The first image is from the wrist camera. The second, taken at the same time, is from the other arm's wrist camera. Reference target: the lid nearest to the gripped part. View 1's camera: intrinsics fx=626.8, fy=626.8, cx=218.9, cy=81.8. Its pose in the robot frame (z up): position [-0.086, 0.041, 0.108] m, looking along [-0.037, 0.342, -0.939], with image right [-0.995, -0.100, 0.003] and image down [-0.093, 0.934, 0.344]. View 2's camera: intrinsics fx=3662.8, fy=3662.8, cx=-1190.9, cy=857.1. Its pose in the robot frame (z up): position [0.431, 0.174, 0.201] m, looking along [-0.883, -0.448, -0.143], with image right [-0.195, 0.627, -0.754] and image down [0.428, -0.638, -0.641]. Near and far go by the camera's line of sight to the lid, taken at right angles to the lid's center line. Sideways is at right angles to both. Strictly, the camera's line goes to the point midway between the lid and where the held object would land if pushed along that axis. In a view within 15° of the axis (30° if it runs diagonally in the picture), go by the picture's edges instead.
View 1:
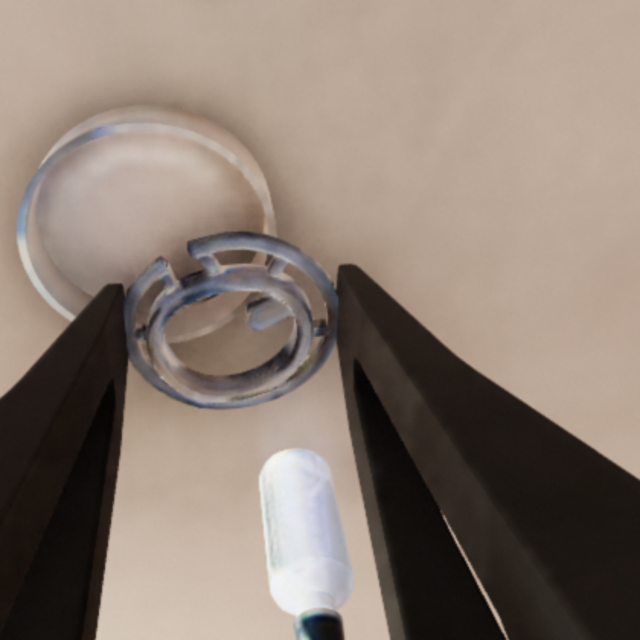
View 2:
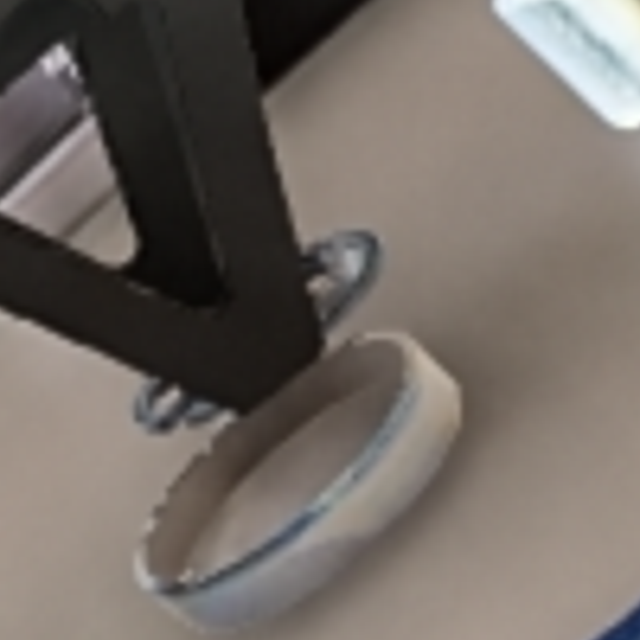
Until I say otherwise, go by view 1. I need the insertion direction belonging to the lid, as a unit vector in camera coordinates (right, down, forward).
[0.00, -0.34, 0.94]
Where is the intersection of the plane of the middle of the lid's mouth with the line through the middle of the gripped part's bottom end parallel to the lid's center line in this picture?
(226, 288)
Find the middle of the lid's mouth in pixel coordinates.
(147, 241)
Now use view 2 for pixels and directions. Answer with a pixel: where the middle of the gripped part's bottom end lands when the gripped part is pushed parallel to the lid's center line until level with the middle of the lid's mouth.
(305, 381)
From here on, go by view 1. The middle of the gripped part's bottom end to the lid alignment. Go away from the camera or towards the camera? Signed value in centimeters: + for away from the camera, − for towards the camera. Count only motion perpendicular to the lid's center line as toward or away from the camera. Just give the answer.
-0.92
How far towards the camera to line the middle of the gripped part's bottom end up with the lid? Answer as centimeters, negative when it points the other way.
0.92
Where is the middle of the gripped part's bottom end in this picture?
(226, 320)
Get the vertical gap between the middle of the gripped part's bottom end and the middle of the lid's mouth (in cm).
0.86 cm
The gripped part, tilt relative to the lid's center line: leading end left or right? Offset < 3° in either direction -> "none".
none
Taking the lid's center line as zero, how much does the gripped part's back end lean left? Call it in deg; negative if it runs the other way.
-0.8
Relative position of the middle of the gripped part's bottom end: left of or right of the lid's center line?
right
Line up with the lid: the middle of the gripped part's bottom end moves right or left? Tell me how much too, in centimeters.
left, 1.53 cm
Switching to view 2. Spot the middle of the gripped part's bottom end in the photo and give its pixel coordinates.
(263, 341)
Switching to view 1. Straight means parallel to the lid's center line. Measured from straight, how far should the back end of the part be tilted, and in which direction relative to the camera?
4.0°, toward the camera
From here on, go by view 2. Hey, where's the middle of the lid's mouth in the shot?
(271, 461)
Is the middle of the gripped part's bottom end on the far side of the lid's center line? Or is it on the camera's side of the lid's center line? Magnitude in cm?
far side, 1.43 cm
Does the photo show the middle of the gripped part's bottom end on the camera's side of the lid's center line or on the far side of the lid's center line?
far side
